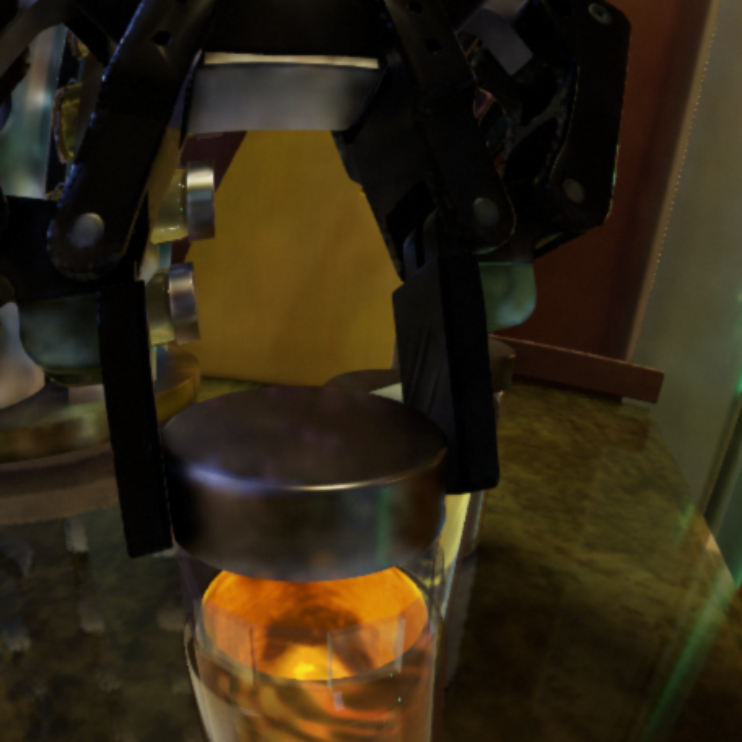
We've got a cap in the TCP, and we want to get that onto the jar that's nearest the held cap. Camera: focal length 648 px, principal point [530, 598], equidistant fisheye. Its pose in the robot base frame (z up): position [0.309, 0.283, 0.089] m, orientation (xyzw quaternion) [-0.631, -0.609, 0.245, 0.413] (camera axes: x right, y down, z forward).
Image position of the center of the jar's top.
[313, 552]
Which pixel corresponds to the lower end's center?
[305, 503]
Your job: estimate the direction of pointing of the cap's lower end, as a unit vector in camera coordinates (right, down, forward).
[-0.18, 0.82, 0.54]
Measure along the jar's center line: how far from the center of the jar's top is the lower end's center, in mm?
2.2 mm
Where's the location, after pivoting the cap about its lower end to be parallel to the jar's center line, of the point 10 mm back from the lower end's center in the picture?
[307, 444]
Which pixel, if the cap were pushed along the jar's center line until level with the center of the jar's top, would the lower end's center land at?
[304, 515]
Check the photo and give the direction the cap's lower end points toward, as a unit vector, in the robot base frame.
[0.00, 0.02, -1.00]
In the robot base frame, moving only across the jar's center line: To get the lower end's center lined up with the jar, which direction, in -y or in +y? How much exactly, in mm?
3.1 mm +y
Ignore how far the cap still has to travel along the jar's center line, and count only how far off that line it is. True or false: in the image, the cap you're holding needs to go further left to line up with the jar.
False
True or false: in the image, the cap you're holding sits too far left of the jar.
True
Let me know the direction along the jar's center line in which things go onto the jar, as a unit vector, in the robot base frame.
[0.00, 0.00, -1.00]
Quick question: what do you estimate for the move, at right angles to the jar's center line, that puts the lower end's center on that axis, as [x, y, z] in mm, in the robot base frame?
[11.1, 3.1, 0.0]
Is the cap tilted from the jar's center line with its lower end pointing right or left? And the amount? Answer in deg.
1° right
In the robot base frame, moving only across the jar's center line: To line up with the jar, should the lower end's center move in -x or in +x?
+x
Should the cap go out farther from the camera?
No
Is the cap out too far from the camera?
Yes
